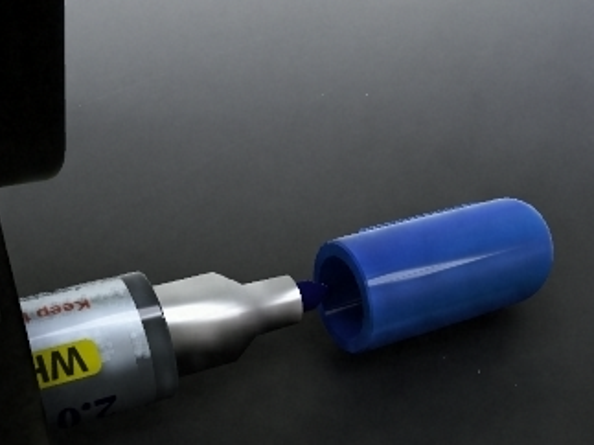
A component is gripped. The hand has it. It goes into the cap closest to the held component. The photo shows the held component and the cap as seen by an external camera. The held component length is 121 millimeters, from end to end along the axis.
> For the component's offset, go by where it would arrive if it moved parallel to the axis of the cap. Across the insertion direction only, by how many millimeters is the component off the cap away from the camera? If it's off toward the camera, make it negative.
-0.9 mm
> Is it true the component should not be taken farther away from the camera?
No
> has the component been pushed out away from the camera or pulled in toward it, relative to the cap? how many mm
pulled in toward the camera, 0.9 mm
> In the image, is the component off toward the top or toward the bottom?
Top
